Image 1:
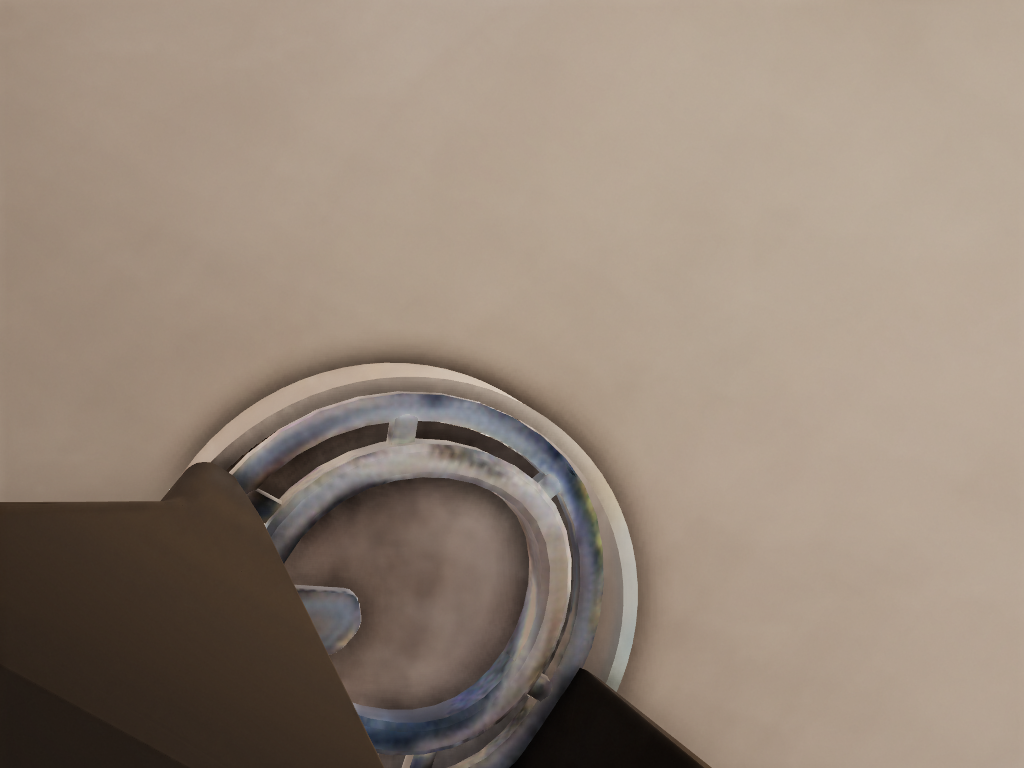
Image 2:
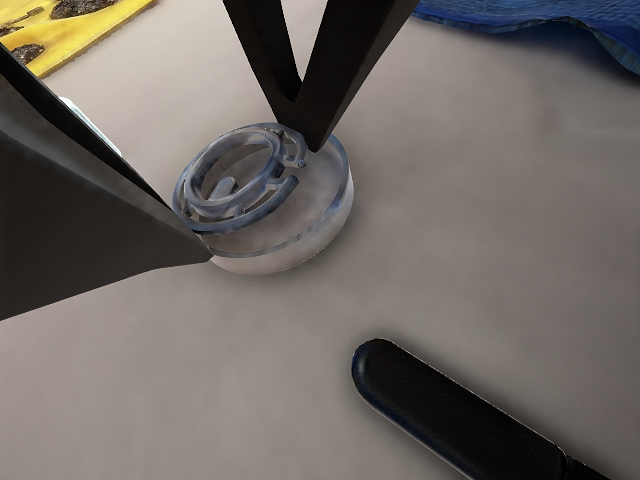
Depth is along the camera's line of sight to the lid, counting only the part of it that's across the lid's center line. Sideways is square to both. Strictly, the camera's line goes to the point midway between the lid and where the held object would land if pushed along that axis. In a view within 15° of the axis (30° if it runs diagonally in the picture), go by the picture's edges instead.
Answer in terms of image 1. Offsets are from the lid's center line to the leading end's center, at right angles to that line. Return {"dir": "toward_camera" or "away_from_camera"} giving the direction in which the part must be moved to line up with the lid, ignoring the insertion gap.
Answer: {"dir": "away_from_camera"}

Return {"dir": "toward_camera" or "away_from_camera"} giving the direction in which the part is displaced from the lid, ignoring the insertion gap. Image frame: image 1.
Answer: {"dir": "toward_camera"}

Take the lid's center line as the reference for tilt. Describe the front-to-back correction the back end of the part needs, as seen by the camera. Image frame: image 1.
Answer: Leaning away from the camera

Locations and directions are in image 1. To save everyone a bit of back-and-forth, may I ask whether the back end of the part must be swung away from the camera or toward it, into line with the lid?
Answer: Away

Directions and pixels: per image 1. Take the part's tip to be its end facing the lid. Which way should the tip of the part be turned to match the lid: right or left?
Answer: Right

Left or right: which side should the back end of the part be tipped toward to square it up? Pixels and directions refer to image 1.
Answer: Left

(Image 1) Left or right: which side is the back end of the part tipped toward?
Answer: Right
